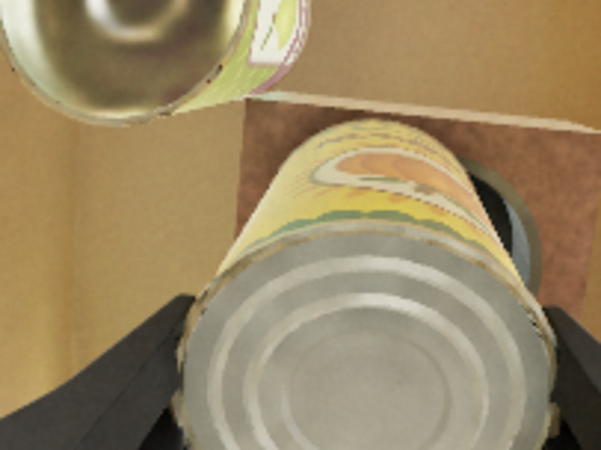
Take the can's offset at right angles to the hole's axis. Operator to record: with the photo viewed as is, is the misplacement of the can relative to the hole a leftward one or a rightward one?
Leftward

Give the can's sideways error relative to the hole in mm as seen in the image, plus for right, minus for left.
-14 mm

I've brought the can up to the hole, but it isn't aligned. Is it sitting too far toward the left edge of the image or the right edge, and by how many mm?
The left edge, 14 mm

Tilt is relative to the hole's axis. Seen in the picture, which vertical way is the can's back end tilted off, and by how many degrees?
Down, 4°

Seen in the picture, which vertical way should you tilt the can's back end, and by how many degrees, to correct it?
Up, 4°

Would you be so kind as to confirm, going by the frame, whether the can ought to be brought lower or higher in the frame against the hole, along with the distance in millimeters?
Lower, 13 mm
